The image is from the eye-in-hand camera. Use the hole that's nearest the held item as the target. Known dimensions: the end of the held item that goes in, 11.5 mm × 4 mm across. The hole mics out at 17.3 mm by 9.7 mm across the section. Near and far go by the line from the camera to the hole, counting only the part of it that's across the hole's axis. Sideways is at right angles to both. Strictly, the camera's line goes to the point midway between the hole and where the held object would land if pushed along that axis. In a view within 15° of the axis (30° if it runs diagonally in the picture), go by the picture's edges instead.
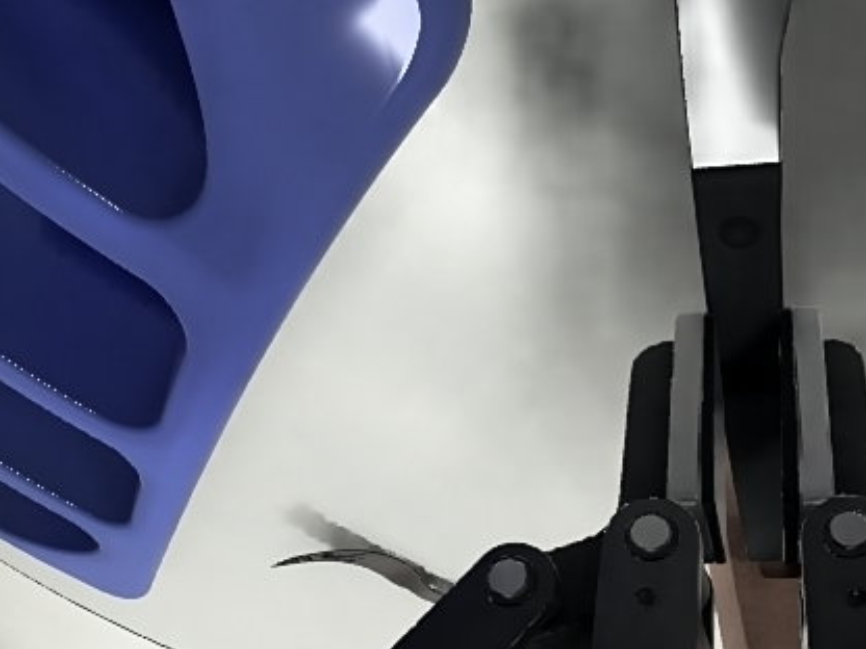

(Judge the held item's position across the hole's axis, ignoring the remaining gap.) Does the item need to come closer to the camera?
No.
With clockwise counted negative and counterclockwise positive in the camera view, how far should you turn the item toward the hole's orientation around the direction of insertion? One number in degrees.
+7°
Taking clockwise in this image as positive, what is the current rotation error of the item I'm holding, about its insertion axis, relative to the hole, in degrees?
+7°
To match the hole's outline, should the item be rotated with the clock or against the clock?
against
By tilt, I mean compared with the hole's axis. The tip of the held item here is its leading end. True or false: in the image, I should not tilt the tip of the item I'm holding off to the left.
False
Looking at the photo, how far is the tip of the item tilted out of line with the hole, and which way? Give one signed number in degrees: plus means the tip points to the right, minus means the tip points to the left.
11°
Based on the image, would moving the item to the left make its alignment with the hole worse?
Yes
